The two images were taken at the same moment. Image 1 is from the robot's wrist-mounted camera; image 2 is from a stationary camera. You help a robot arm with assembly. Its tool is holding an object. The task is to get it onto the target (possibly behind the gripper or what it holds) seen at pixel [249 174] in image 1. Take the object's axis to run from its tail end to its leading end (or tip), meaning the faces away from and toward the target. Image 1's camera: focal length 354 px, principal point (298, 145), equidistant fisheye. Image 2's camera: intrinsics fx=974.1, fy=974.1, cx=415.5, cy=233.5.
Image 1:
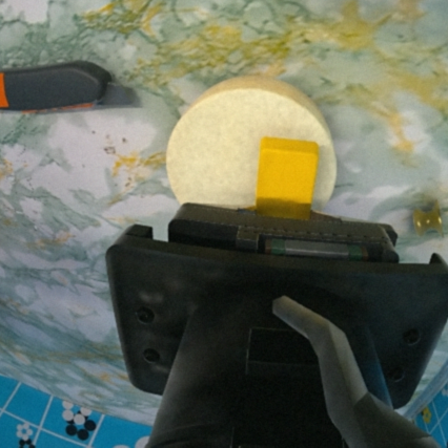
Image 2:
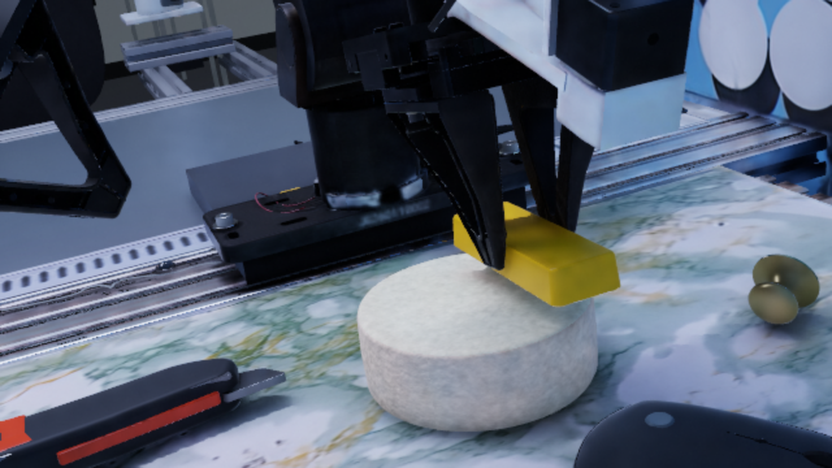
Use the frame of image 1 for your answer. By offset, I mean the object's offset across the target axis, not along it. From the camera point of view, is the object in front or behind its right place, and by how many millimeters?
Behind, 16 mm
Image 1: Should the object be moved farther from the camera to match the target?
No
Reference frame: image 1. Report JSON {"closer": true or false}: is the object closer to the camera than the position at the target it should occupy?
{"closer": false}
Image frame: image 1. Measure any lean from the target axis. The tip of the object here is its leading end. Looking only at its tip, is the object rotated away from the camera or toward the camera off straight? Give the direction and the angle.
Away from the camera, 3°
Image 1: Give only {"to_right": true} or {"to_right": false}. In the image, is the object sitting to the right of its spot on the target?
{"to_right": true}
